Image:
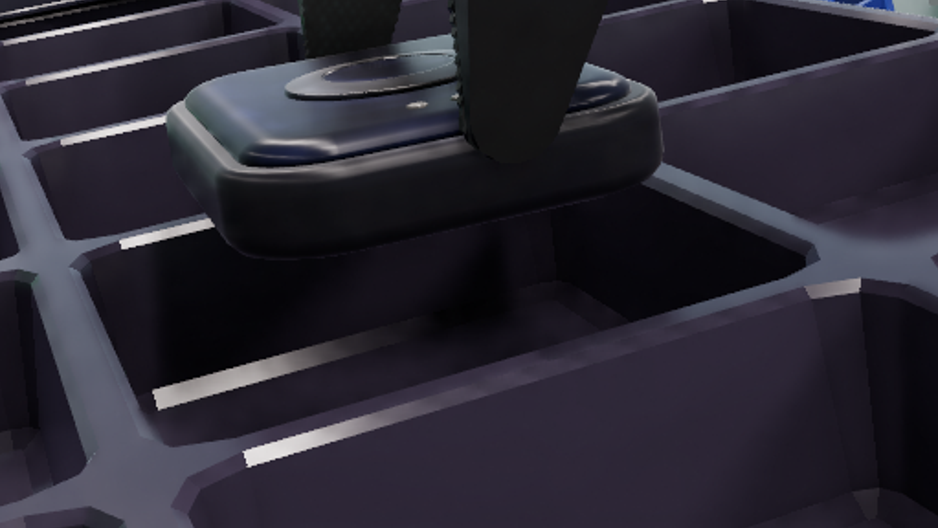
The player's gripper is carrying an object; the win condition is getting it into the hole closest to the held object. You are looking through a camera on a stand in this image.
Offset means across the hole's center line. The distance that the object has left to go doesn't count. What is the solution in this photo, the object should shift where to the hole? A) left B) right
A
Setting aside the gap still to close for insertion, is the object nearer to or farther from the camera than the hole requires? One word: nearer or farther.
farther
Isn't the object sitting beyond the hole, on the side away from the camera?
Yes
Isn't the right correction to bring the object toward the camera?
Yes
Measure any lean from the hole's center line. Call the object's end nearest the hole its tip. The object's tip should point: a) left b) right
b
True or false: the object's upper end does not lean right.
false
